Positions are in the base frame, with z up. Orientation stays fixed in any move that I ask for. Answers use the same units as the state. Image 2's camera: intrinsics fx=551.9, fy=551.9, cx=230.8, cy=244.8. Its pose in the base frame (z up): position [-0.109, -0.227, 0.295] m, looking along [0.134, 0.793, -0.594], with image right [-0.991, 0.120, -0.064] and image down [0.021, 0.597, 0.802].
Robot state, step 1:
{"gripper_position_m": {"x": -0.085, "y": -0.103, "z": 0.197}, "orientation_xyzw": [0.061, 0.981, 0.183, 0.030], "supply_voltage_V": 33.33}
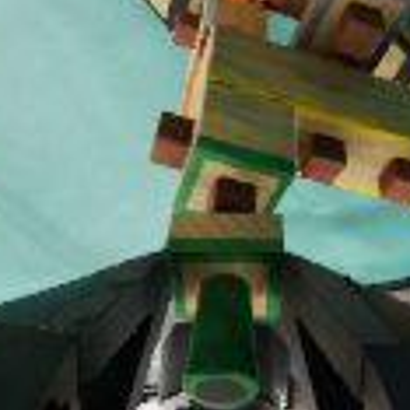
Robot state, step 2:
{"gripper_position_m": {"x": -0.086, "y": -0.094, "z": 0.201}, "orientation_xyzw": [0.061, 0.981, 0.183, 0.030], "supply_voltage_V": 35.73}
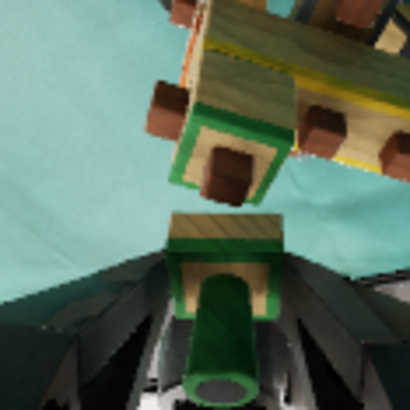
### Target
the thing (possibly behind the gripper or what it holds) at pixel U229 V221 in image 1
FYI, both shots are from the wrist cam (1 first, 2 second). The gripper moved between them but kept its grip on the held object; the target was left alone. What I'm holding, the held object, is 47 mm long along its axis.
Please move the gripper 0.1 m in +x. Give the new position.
{"x": 0.014, "y": -0.094, "z": 0.201}
